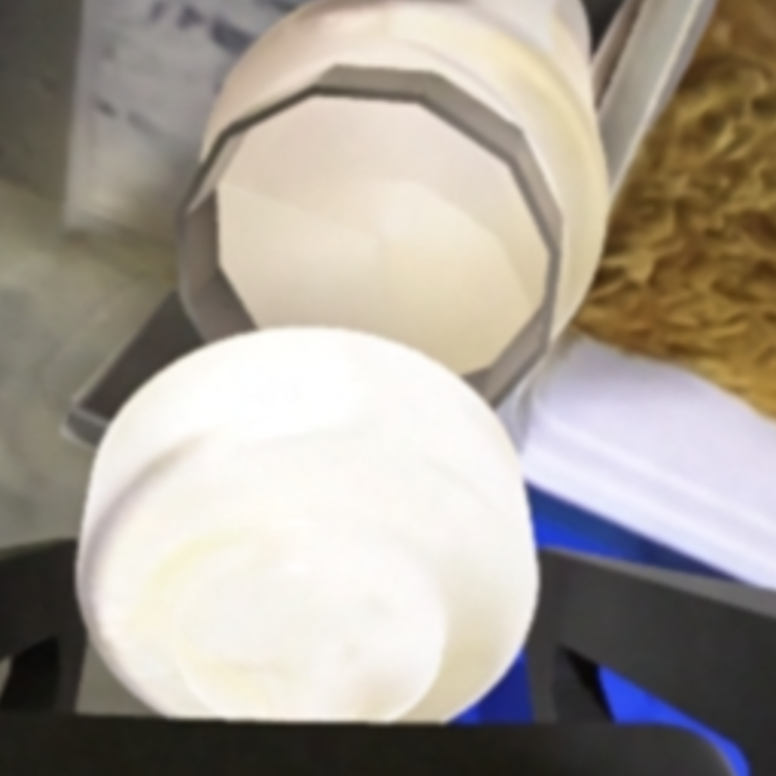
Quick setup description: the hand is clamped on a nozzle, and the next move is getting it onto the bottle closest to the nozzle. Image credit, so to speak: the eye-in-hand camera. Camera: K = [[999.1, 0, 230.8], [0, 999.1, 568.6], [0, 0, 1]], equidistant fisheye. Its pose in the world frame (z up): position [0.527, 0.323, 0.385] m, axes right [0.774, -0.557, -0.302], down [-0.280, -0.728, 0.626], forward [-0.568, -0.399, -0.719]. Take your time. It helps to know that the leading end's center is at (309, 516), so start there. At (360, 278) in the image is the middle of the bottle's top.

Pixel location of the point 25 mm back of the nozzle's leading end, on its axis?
(308, 680)
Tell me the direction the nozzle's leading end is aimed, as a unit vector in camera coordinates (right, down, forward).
[0.05, -0.73, 0.68]
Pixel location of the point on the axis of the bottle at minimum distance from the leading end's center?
(326, 345)
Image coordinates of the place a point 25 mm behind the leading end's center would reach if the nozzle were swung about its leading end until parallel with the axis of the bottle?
(250, 656)
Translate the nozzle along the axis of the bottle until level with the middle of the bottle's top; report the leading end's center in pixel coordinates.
(342, 435)
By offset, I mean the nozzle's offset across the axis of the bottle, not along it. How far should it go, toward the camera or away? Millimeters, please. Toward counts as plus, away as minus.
+23 mm
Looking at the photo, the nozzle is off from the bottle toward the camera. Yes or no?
No
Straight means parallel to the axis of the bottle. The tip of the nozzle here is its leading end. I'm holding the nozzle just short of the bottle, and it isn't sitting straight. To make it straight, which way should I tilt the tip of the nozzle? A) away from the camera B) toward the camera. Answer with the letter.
A
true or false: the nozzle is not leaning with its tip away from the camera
true
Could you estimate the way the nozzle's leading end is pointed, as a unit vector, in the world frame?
[-0.14, 0.23, -0.96]
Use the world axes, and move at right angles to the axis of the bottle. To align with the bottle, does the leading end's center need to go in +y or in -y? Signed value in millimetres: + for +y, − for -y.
19
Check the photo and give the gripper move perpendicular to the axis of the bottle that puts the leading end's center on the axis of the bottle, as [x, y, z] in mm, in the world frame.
[14.7, 18.9, 0.0]
